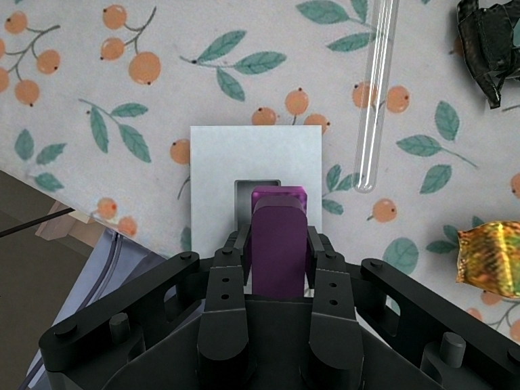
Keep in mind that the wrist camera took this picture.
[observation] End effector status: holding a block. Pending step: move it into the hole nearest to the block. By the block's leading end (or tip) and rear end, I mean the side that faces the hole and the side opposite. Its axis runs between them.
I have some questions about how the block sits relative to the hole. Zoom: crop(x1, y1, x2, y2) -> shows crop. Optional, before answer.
crop(190, 160, 350, 320)
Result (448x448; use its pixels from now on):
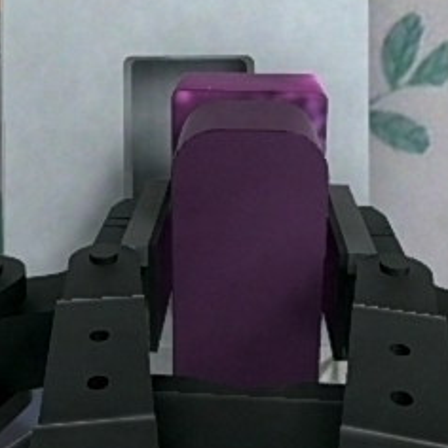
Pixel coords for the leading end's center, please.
[245, 199]
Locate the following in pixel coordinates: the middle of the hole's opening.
[189, 179]
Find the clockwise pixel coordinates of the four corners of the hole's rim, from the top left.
[122, 56], [254, 55], [256, 301], [125, 302]
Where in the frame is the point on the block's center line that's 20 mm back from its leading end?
[246, 235]
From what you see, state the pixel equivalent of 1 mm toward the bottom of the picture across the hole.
3.7
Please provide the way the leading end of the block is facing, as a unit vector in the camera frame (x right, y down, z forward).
[0.07, -0.24, 0.97]
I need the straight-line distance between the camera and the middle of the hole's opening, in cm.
17.9 cm
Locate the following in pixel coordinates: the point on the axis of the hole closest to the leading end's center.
[189, 187]
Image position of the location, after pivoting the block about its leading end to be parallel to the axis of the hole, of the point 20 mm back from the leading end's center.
[253, 215]
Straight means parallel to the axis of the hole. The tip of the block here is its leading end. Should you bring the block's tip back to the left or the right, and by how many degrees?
The left, 4°
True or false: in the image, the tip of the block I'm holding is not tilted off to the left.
True
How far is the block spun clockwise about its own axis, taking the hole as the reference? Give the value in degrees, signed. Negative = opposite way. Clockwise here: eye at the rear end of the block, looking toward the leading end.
1
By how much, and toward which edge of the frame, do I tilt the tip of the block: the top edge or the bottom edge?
13° toward the bottom edge
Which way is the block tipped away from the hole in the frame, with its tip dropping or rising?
rising
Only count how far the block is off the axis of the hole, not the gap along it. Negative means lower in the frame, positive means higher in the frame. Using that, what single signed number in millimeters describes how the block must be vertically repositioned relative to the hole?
+3.0 mm
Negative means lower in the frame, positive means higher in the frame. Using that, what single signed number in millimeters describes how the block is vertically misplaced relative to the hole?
-3.0 mm
